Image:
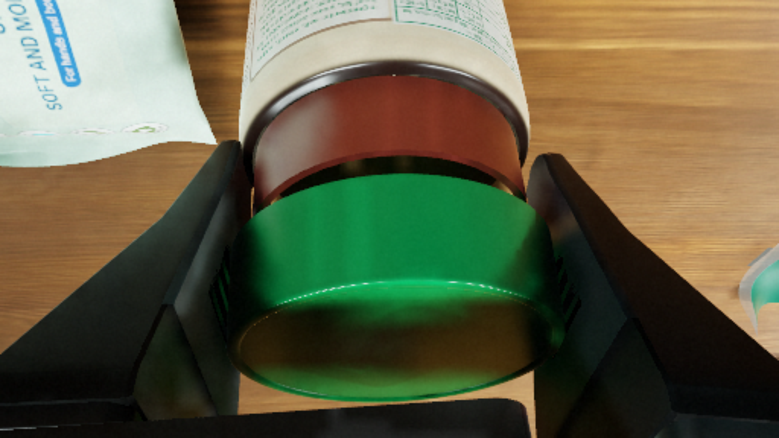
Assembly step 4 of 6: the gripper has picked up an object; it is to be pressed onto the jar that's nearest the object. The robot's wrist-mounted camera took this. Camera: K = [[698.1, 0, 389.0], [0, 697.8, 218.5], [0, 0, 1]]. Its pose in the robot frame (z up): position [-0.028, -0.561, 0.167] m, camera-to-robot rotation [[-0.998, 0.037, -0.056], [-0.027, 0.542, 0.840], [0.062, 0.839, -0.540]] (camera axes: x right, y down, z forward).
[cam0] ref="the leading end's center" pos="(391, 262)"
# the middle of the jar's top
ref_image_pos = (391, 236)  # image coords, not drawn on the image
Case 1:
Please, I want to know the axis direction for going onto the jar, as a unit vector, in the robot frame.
[0.00, 0.00, -1.00]
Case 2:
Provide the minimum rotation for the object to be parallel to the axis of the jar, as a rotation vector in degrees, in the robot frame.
[2, -1, 0]
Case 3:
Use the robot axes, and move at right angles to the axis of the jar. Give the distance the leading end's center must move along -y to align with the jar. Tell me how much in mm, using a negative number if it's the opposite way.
2.4
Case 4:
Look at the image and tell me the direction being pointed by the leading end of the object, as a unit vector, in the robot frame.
[-0.01, -0.03, -1.00]
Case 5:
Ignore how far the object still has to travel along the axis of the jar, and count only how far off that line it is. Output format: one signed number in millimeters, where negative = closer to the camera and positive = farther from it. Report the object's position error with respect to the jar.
2.4
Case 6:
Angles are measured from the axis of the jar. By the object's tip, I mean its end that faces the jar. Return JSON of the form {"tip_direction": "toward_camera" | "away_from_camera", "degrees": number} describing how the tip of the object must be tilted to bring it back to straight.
{"tip_direction": "away_from_camera", "degrees": 2}
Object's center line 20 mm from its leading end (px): (396, 352)
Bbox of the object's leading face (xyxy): [231, 172, 551, 323]
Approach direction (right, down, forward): [-0.06, -0.84, 0.54]
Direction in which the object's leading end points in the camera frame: [-0.05, -0.86, 0.51]
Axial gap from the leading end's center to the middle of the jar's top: 5.0 mm
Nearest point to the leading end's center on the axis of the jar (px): (393, 257)
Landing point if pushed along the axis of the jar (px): (390, 242)
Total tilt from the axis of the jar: 2 deg
